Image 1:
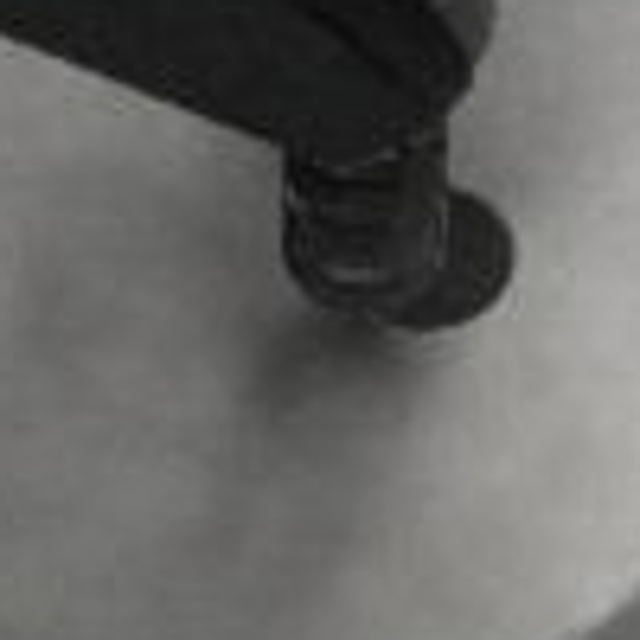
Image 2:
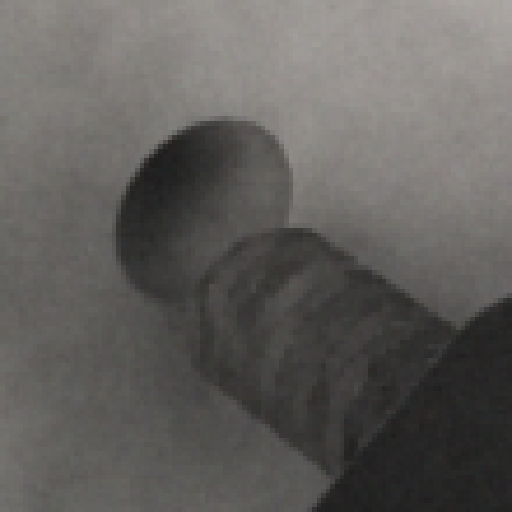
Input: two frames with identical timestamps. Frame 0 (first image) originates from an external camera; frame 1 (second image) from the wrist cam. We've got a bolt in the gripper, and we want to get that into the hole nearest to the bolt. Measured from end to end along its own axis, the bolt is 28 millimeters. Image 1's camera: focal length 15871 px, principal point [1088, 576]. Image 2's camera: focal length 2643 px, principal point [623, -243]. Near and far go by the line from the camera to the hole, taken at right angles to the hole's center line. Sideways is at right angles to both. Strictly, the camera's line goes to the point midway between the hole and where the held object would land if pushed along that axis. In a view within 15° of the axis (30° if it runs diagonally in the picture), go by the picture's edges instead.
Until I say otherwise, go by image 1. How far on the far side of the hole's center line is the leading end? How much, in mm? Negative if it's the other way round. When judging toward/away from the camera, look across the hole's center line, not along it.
-2.1
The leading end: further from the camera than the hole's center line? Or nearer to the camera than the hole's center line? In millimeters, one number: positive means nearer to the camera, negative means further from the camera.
2.1
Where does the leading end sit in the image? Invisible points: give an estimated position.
[363, 251]
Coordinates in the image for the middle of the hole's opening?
[424, 256]
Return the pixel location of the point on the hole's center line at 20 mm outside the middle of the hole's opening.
[415, 12]
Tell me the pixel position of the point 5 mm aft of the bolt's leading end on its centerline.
[364, 194]
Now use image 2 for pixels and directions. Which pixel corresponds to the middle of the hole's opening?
[208, 213]
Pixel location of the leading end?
[262, 305]
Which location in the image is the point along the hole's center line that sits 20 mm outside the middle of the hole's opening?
[443, 405]
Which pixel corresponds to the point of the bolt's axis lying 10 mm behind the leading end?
[385, 395]
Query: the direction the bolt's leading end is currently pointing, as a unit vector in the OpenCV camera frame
[-0.63, -0.23, 0.74]
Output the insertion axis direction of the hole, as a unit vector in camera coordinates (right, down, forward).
[-0.60, -0.26, 0.76]
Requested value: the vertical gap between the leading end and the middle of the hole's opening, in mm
3.3
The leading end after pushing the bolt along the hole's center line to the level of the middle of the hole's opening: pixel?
[227, 276]
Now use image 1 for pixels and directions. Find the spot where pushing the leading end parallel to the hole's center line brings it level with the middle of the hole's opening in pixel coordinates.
[365, 291]
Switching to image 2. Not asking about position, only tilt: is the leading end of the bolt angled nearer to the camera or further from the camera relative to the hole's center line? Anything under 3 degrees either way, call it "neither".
neither
